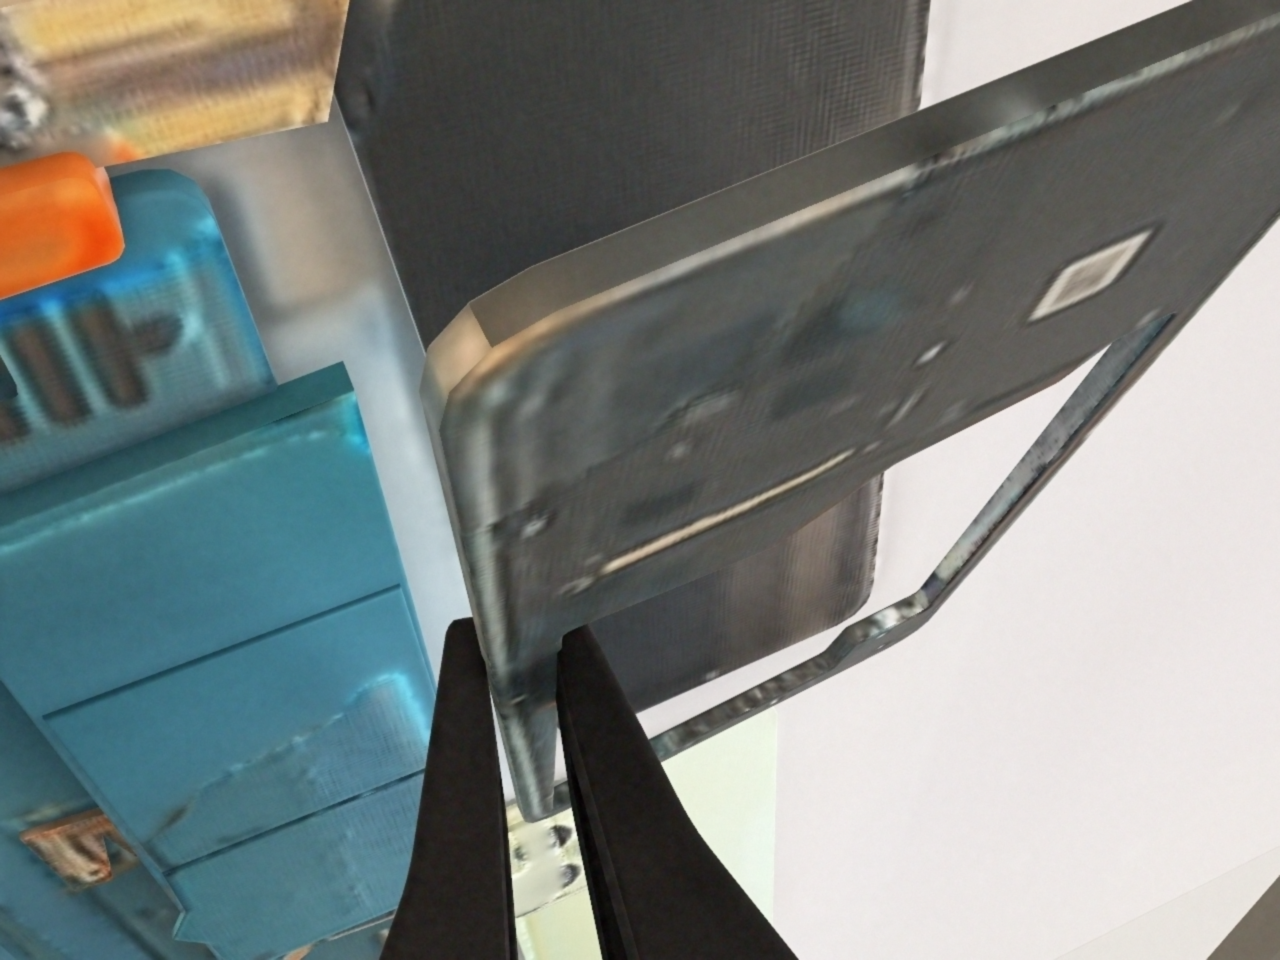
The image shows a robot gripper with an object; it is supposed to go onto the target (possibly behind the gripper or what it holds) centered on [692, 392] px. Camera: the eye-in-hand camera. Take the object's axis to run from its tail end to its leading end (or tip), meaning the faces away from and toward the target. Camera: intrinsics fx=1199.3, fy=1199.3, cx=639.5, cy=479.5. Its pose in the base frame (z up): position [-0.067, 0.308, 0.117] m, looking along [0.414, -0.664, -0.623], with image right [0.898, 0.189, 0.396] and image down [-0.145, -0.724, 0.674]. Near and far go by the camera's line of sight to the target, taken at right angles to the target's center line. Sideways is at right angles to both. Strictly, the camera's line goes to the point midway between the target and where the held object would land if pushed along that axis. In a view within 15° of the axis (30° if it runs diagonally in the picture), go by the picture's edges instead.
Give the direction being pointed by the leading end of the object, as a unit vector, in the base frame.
[-0.14, 0.27, -0.95]

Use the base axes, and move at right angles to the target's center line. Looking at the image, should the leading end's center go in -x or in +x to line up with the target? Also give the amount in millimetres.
+x, 2 mm

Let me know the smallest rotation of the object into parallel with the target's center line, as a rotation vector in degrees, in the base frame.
[-16, -8, 0]
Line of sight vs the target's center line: 49°

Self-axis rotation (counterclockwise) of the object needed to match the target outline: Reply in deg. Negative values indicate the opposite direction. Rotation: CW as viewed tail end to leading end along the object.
1
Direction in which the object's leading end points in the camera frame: [-0.45, -0.82, 0.35]

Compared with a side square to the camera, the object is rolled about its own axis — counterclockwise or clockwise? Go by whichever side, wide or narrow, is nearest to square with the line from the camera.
Clockwise

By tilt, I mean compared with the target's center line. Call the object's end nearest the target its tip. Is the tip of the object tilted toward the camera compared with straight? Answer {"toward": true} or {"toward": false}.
{"toward": true}

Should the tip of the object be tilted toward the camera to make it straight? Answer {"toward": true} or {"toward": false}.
{"toward": false}

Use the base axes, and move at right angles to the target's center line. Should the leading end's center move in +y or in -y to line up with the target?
-y
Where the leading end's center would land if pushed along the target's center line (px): (686, 380)
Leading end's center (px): (798, 547)

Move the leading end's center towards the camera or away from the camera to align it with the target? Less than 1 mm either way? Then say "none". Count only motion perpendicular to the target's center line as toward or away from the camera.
Away

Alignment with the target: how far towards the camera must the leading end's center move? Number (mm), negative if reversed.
-3
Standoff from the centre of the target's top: 34 mm
